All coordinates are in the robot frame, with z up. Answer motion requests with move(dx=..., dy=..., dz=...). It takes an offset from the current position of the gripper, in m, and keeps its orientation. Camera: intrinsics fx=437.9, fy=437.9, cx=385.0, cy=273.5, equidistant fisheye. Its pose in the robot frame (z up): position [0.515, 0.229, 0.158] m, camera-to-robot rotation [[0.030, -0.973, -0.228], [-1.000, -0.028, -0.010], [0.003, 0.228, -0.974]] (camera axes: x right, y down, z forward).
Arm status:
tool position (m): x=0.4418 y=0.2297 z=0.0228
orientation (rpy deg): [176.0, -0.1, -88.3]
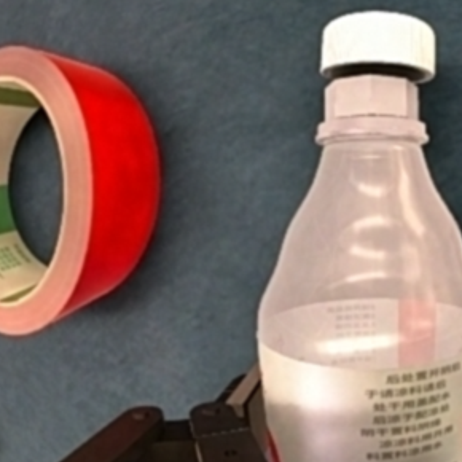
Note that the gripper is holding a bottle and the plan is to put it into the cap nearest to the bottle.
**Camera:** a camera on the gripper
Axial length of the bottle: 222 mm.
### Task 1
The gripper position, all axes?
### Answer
x=0.4418 y=0.2297 z=0.0228

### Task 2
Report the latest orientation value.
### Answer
[176.0, -0.1, -88.3]
